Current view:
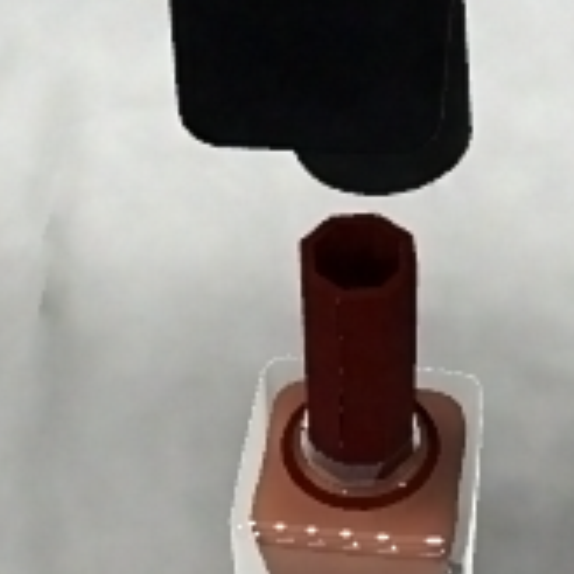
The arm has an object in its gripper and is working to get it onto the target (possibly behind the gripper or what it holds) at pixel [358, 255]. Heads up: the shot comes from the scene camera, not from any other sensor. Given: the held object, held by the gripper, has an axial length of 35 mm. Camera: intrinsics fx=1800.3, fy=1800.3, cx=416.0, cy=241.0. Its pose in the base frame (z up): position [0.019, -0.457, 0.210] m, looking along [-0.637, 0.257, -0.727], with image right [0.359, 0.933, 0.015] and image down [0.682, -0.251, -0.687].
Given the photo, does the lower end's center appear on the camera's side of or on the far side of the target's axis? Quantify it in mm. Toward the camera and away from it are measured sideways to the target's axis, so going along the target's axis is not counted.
Camera's side, 3 mm

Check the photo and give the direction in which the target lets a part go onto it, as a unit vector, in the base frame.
[0.00, 0.00, -1.00]

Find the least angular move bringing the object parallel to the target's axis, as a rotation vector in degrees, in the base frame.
[-4, 2, 0]

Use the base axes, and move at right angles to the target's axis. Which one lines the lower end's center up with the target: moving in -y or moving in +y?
-y

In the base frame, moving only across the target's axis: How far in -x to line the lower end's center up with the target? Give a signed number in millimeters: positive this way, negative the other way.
3

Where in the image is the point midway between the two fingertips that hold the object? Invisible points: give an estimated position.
(332, 42)

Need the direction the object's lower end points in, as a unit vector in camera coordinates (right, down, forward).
[0.06, 0.70, 0.72]

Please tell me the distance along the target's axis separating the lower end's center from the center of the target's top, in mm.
19 mm

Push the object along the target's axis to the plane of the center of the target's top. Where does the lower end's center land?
(382, 274)

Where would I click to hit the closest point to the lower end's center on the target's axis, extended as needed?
(356, 116)
